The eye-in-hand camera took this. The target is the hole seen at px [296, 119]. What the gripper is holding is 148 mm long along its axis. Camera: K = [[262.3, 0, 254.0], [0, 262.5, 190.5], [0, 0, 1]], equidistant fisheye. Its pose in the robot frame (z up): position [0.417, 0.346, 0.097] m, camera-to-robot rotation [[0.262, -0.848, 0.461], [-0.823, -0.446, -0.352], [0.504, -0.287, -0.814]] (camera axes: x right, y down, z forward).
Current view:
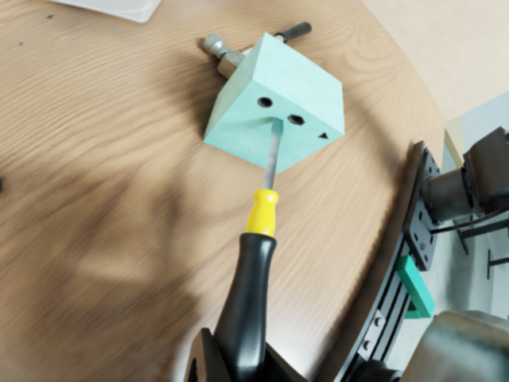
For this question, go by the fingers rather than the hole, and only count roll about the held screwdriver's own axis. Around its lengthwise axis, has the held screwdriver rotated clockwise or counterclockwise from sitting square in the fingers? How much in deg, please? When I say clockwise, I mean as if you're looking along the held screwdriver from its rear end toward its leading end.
Can't tell exactly from this view: somewhere between 12° clockwise and 19° counterclockwise. I'd look again from closer, or from another side.

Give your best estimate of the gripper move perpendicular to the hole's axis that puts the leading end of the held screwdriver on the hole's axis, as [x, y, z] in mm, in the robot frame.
[1.0, -8.5, 5.0]

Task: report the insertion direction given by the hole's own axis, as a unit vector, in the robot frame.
[0.99, 0.12, 0.00]

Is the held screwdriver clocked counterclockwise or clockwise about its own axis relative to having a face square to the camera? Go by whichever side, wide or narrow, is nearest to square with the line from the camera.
Clockwise
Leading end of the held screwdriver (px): [279, 118]

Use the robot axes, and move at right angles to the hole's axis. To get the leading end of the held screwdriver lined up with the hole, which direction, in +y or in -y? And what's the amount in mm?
-y, 8.5 mm
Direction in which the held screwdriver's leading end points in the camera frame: [0.18, -0.92, 0.35]
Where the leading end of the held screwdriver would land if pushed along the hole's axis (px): [279, 117]

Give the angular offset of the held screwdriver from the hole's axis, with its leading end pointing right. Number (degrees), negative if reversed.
1

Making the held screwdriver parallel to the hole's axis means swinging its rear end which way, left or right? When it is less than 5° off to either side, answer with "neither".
neither

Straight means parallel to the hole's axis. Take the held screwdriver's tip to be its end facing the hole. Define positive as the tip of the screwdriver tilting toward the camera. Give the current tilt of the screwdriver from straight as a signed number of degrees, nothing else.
4

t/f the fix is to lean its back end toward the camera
true
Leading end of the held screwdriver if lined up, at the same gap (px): [296, 121]
